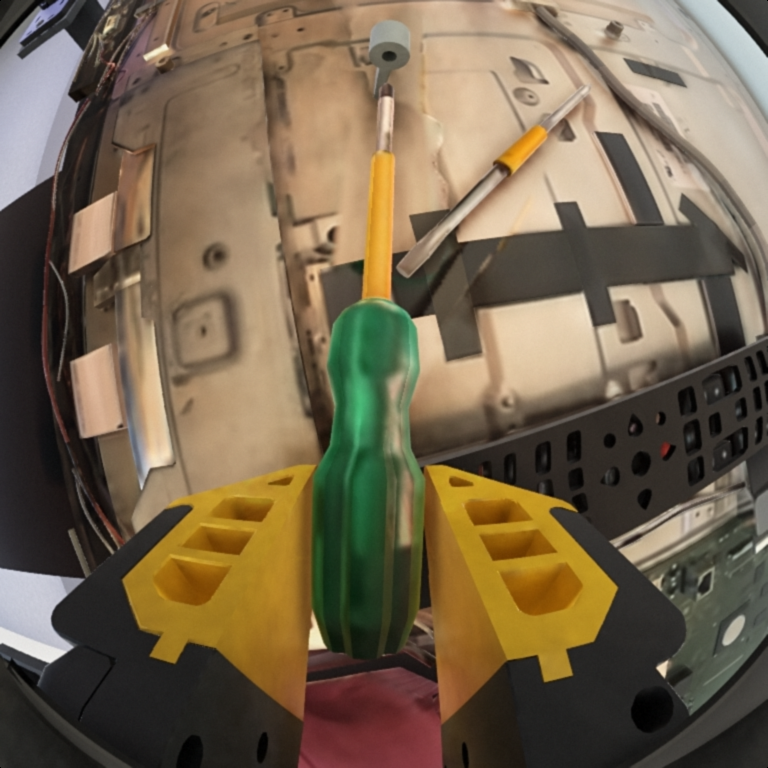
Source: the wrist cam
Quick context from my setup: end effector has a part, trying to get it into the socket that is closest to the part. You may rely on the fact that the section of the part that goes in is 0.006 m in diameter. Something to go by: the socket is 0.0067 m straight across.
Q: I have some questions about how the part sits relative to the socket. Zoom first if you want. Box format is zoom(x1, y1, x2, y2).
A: zoom(310, 10, 450, 150)
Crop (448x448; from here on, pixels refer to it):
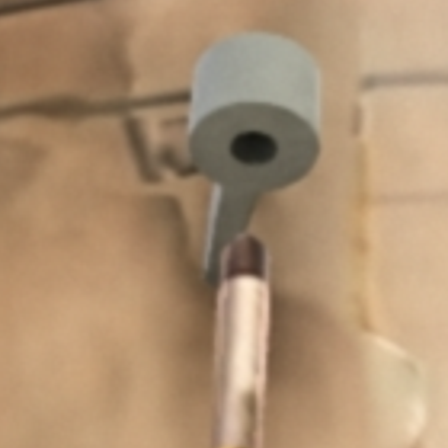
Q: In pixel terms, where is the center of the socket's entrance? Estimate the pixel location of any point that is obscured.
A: (253, 148)
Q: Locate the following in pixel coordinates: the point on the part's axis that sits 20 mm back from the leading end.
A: (242, 321)
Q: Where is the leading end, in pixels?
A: (246, 238)
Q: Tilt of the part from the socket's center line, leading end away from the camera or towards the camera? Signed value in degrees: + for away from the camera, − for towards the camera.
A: 10.2
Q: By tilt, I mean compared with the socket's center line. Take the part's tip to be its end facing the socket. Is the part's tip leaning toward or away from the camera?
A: It's leaning away from the camera.
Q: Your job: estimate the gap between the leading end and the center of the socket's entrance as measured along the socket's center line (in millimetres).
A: 24
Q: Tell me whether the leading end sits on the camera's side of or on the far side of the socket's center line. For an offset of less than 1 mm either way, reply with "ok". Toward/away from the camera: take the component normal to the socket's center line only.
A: Camera's side
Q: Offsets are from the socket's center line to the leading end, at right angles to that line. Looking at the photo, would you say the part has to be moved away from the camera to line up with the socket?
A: Yes
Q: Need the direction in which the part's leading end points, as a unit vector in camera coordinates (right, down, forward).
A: [0.03, -0.98, 0.22]
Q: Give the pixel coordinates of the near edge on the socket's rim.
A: (254, 131)
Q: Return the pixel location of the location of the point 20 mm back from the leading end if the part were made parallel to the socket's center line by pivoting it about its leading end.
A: (241, 342)
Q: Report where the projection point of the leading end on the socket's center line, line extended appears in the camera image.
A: (248, 251)
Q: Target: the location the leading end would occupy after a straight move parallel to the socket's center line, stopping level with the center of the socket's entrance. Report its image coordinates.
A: (252, 135)
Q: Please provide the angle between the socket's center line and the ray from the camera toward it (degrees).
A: 37.5
